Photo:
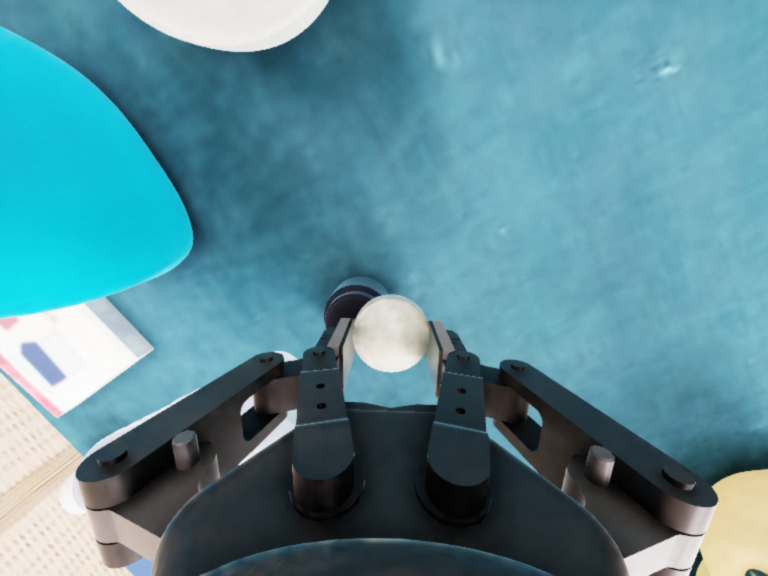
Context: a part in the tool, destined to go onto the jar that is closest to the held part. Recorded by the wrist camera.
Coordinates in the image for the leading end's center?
[390, 329]
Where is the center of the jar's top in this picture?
[354, 324]
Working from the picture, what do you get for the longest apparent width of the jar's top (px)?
61
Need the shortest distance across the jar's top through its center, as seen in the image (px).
56
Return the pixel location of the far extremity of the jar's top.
[350, 351]
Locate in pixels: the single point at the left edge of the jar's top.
[324, 318]
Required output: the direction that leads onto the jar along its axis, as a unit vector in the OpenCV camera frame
[0.03, -0.27, 0.96]
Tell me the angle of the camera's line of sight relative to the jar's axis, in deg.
24
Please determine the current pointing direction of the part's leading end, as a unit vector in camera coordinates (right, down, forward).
[0.03, -0.19, 0.98]
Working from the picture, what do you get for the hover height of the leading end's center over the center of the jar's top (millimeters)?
5.4
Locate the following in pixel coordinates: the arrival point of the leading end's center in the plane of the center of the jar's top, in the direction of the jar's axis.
[391, 326]
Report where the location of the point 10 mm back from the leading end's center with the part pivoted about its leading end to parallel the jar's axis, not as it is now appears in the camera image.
[390, 337]
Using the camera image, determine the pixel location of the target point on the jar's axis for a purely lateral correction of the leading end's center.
[353, 328]
